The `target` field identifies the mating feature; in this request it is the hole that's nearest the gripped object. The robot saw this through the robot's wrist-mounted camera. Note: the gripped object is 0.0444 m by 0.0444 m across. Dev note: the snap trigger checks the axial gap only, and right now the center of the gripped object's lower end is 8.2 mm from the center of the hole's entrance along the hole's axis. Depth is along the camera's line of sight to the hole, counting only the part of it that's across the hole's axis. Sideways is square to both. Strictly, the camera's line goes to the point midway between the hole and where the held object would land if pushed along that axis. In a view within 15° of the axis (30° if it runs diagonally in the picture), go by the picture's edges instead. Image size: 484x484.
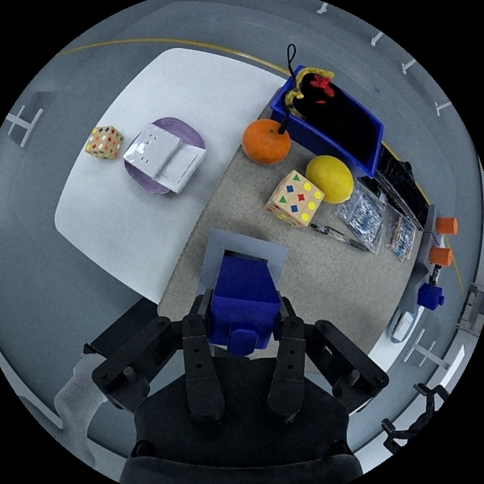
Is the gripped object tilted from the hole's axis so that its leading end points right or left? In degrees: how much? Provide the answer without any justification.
Right, 8°
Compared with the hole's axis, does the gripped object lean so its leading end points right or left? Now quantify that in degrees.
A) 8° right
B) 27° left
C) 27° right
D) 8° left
A
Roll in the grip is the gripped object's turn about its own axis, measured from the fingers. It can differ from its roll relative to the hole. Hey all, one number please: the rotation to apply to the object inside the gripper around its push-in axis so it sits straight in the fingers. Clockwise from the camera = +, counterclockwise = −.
-7°
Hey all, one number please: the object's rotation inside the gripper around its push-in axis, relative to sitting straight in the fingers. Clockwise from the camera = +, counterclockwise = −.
7°
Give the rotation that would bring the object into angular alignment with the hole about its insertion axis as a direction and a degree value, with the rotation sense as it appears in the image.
clockwise 6 deg
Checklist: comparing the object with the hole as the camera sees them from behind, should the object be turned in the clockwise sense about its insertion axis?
Yes
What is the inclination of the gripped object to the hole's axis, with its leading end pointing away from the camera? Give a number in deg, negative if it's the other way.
-8
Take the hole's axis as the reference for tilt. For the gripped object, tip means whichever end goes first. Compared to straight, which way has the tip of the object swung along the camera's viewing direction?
Toward the camera
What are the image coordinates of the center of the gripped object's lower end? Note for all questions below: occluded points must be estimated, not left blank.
(241, 278)
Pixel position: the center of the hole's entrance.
(241, 276)
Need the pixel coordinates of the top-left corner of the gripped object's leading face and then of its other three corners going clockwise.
(223, 255), (266, 261), (257, 298), (218, 292)
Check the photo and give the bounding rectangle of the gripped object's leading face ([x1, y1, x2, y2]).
[218, 255, 266, 298]
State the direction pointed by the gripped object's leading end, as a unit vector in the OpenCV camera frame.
[0.03, -0.27, 0.96]
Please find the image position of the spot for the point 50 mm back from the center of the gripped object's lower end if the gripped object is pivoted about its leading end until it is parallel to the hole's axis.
(247, 294)
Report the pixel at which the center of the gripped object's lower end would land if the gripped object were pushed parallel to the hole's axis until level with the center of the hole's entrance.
(240, 276)
